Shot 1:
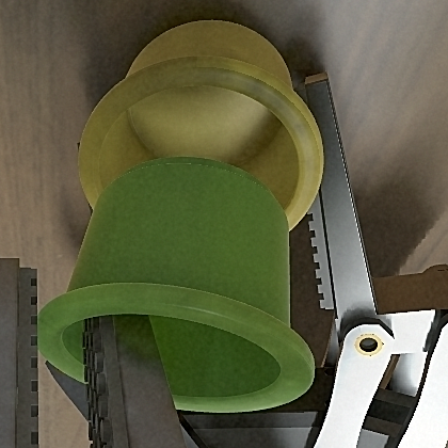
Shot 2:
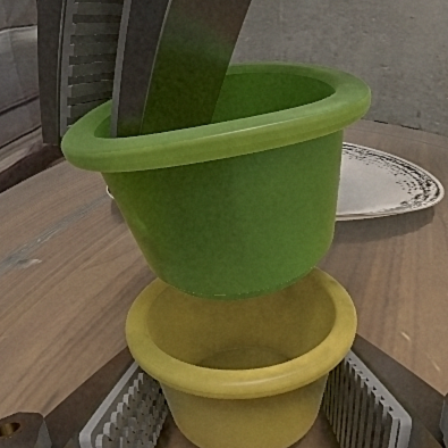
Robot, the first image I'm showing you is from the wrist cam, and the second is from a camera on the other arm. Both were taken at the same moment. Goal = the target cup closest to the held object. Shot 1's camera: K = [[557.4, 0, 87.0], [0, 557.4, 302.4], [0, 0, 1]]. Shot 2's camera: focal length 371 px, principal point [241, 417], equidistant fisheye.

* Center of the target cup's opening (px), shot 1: [194, 180]
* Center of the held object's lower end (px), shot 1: [189, 216]
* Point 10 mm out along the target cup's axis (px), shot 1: [190, 208]
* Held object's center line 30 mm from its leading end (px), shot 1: [169, 346]
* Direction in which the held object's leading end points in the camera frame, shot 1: [0.21, -0.88, 0.44]
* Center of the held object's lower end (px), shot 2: [239, 241]
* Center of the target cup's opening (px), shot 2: [239, 301]
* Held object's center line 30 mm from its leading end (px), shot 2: [214, 110]
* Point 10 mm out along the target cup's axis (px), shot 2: [237, 264]
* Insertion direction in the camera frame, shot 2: [0.05, 0.62, 0.79]
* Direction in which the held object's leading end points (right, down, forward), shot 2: [0.14, 0.44, 0.89]
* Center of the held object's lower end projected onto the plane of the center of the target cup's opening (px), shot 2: [242, 297]
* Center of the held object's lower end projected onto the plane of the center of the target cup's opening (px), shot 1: [195, 173]
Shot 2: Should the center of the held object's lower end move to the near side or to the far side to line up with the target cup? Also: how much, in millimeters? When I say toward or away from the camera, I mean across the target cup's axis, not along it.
Near side, 1.8 mm
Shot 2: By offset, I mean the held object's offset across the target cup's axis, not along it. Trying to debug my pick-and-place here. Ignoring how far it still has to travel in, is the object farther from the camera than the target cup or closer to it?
Farther
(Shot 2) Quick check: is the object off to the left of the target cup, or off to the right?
It's off to the right.
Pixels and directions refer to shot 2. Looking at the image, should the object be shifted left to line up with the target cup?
Yes
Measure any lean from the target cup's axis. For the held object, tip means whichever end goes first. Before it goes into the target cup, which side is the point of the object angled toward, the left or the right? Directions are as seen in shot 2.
It's angled toward the right.
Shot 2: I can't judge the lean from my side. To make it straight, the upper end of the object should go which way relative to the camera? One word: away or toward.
away
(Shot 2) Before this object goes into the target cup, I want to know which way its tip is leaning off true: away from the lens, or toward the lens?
Away from the lens
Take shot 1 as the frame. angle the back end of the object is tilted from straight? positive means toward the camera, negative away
-13°
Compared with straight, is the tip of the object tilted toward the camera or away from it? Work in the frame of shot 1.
The tip is tilted 13° toward the camera.
